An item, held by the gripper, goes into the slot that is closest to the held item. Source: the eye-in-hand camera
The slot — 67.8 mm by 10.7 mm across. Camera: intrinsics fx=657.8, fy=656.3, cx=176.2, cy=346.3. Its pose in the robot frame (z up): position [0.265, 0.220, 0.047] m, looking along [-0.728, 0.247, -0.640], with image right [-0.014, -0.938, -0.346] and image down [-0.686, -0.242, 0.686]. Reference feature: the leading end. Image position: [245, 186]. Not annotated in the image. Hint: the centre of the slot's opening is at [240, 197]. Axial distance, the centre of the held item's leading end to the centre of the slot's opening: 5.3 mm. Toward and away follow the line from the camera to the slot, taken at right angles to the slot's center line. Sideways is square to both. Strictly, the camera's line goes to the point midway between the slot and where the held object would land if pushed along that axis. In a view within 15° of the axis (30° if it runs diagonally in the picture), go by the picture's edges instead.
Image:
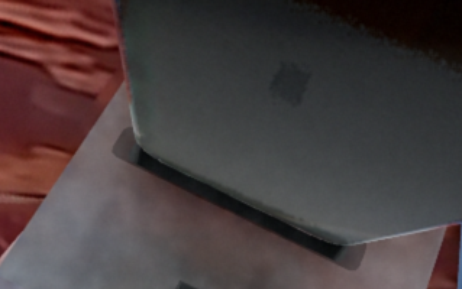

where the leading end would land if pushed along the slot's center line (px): [240, 197]
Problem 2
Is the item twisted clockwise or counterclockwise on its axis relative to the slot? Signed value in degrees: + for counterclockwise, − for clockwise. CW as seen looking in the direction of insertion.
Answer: 2
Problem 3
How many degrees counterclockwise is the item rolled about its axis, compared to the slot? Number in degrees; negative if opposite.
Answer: 2
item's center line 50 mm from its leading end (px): [286, 138]
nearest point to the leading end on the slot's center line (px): [245, 186]
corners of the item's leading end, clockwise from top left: [163, 129], [339, 215], [325, 243], [149, 157]
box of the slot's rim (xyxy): [125, 132, 353, 264]
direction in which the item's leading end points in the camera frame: [-0.06, -0.05, 1.00]
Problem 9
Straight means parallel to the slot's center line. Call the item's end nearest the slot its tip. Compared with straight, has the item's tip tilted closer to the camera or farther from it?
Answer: Farther from the camera.
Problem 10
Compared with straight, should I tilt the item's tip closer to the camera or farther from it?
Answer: Closer to the camera.
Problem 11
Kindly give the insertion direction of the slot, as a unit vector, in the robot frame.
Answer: [-0.91, 0.29, -0.28]
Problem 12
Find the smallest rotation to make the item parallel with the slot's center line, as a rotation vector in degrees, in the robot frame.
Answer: [6, 24, 5]
